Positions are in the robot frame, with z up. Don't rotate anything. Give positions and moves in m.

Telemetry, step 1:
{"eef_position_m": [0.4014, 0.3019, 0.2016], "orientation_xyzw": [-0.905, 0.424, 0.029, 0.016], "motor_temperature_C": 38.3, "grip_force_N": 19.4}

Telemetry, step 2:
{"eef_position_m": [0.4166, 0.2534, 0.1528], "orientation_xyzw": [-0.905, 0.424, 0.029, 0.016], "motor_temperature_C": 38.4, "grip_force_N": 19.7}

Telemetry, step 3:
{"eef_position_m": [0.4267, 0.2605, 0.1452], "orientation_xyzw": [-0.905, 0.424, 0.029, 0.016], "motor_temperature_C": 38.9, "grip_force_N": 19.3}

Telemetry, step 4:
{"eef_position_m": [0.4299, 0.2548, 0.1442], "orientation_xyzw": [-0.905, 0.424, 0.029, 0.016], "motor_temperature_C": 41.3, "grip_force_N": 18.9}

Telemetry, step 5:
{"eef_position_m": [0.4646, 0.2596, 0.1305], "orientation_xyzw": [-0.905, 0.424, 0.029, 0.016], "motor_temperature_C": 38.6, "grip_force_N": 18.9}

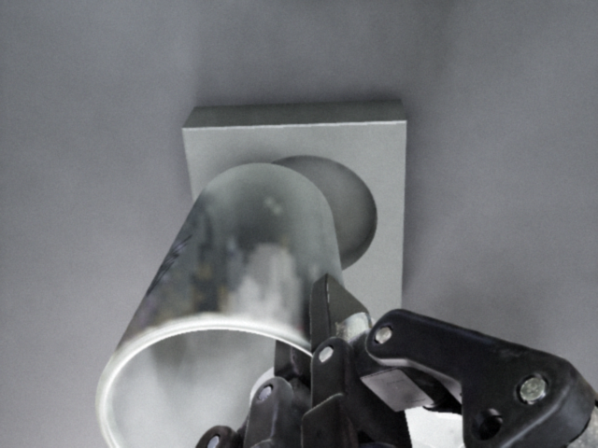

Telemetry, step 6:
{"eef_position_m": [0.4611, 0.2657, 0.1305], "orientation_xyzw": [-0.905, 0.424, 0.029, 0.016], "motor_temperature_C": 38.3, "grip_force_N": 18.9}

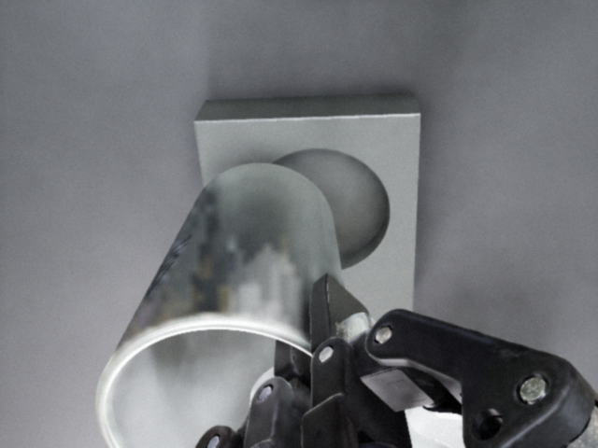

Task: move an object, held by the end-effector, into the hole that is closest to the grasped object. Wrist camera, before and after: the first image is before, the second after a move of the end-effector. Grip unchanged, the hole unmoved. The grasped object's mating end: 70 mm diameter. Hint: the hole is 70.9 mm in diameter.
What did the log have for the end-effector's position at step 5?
[0.4646, 0.2596, 0.1305]
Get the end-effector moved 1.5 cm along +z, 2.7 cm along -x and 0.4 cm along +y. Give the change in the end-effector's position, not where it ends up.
[-0.0270, 0.0040, 0.0150]
